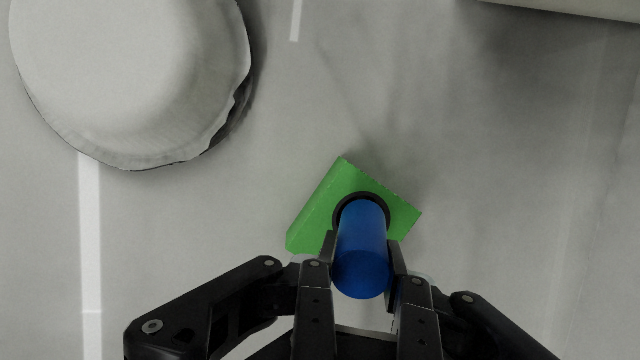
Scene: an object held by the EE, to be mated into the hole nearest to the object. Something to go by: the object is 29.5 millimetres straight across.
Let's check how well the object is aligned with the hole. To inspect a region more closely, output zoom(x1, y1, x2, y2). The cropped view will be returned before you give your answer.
zoom(310, 160, 470, 320)
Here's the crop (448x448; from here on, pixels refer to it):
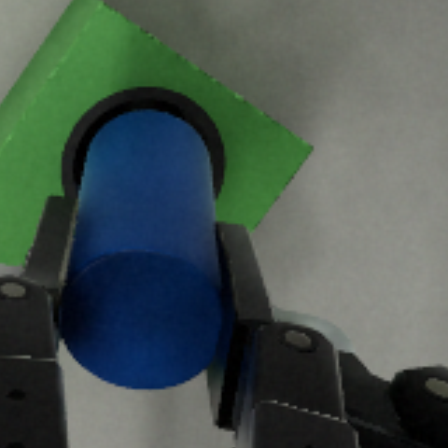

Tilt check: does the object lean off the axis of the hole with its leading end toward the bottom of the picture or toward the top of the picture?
up

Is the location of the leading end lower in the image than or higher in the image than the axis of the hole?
higher

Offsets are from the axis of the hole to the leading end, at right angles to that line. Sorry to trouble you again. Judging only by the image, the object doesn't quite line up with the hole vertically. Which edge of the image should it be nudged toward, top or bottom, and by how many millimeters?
Bottom, 2.1 mm

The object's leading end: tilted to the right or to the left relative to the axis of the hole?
right

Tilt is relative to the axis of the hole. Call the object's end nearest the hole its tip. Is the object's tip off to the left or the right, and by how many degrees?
The right, 14°
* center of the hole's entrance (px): [143, 168]
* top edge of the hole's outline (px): [145, 98]
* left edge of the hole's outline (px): [73, 170]
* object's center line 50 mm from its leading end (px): [141, 286]
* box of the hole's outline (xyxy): [73, 99, 213, 235]
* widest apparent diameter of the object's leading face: 124 px
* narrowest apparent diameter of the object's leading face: 110 px
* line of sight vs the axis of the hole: 22°
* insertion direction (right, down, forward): [-0.09, -0.17, 0.98]
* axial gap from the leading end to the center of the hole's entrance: 4.3 mm
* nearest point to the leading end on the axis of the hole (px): [147, 173]
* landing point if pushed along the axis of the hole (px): [143, 160]
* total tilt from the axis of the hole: 17°
